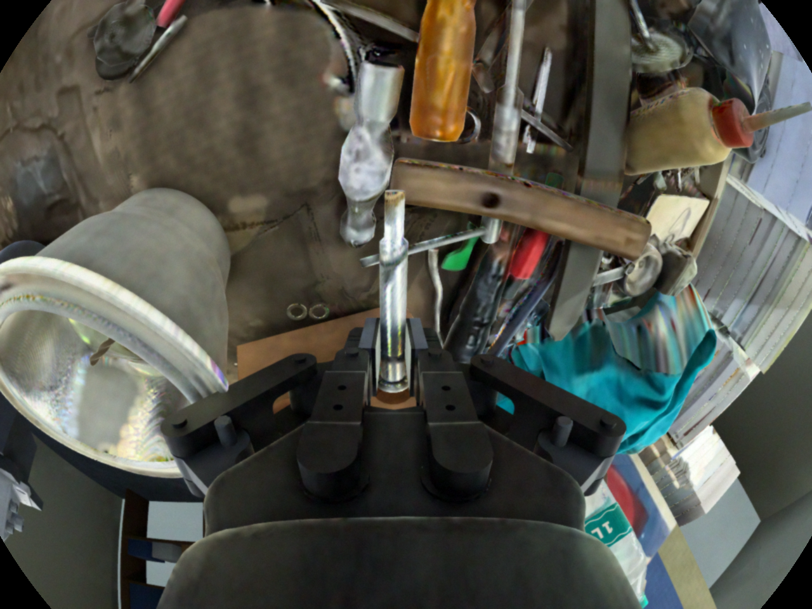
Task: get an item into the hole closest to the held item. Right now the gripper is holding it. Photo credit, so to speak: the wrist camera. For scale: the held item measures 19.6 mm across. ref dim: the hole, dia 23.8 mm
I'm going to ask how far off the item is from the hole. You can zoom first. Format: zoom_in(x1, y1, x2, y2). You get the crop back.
zoom_in(300, 240, 510, 450)
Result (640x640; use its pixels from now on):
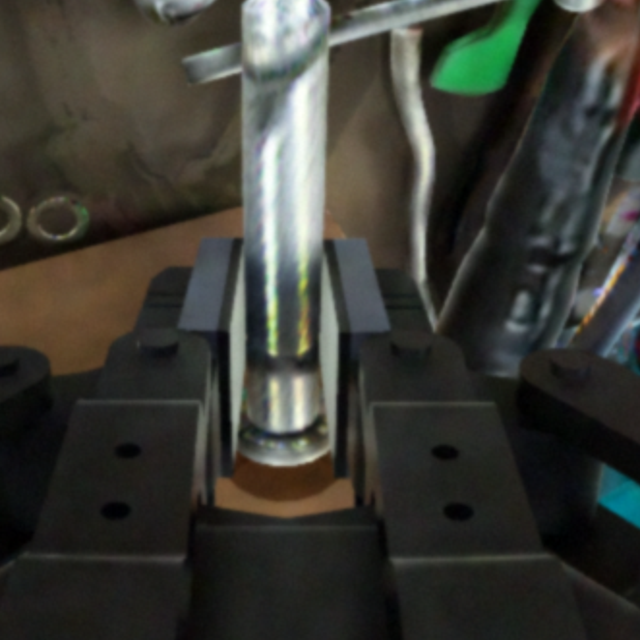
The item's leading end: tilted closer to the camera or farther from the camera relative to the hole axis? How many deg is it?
closer, 13 degrees
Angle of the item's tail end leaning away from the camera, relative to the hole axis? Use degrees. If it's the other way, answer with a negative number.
+13
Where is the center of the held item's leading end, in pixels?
[282, 431]
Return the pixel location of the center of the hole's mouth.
[283, 444]
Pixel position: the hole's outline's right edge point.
[351, 442]
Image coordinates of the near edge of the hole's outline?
[285, 502]
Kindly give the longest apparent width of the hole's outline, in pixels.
133 px
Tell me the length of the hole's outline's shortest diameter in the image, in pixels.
109 px
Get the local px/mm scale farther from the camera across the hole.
4.6
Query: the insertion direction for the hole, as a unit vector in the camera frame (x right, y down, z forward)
[-0.01, 0.76, 0.65]
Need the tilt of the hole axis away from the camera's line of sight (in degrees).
35 degrees
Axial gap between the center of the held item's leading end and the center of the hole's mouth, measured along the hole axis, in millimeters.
3.7 mm
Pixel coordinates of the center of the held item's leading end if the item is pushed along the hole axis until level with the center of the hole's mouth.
[282, 443]
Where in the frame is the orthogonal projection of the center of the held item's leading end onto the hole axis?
[283, 432]
